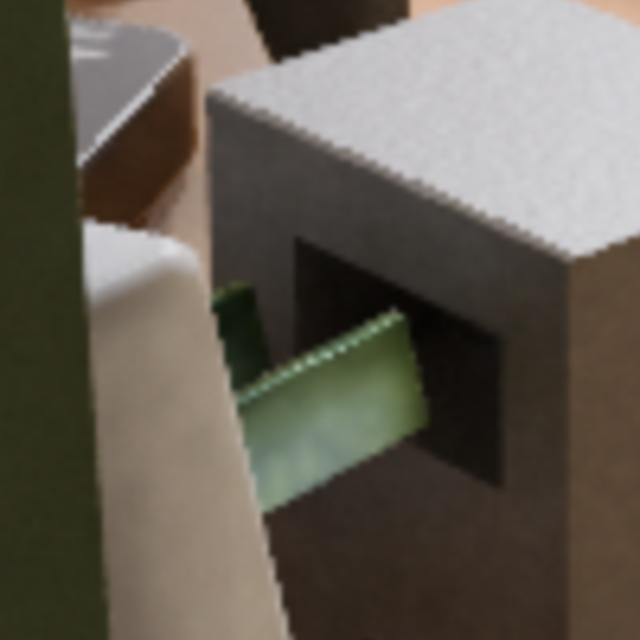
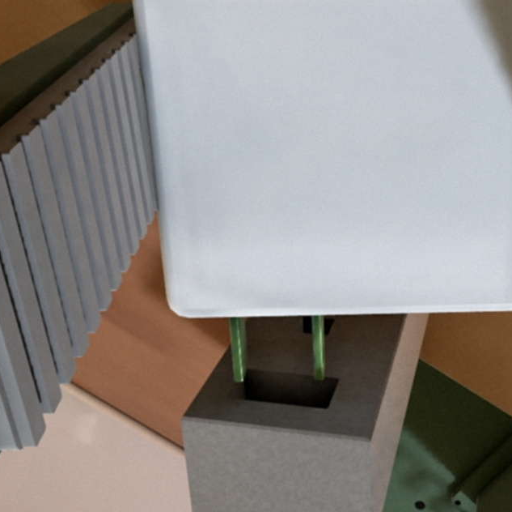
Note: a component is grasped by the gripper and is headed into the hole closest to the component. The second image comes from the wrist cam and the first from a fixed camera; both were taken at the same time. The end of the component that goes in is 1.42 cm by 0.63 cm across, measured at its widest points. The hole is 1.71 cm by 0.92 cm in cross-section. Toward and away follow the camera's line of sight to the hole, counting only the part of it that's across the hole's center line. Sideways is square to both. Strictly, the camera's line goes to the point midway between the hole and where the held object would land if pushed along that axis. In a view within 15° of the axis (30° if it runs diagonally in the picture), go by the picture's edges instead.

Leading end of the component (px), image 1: [333, 349]
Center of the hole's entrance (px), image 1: [395, 360]
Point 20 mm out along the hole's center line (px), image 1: [108, 473]
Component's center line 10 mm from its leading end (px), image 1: [195, 421]
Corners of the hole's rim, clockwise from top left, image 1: [293, 235], [501, 337], [502, 492], [296, 382]
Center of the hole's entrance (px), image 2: [283, 387]
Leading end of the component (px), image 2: [280, 372]
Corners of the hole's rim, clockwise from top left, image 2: [243, 368], [339, 378], [327, 409], [225, 397]
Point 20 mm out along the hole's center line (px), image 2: [278, 279]
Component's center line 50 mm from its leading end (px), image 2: [260, 49]
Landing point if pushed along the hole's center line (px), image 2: [281, 394]
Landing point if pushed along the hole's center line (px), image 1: [392, 326]
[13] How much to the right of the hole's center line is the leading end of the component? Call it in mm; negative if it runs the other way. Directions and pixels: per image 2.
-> 0
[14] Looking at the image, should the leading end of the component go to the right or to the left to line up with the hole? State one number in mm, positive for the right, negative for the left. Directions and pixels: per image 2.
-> 0
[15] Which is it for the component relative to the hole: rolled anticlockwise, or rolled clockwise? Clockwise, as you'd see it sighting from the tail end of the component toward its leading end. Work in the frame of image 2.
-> Anticlockwise
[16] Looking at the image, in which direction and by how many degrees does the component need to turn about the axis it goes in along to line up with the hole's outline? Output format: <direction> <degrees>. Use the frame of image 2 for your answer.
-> clockwise 12
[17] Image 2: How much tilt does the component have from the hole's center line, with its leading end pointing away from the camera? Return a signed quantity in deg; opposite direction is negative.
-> -5
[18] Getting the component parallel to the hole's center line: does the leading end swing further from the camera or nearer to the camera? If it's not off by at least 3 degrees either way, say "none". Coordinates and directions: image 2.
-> Further
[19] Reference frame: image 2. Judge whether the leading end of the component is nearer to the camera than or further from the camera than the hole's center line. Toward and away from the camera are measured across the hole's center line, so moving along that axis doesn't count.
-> Nearer
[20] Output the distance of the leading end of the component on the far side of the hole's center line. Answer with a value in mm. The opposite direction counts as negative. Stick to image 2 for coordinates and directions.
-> -2
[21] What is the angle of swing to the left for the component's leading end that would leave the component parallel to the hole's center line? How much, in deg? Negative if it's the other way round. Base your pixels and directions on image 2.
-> 0
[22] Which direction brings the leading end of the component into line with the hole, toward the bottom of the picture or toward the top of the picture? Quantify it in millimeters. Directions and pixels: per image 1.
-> Down, 2 mm
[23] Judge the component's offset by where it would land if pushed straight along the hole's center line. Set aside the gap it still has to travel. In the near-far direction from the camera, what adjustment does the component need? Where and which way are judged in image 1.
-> Move it farther from the camera.
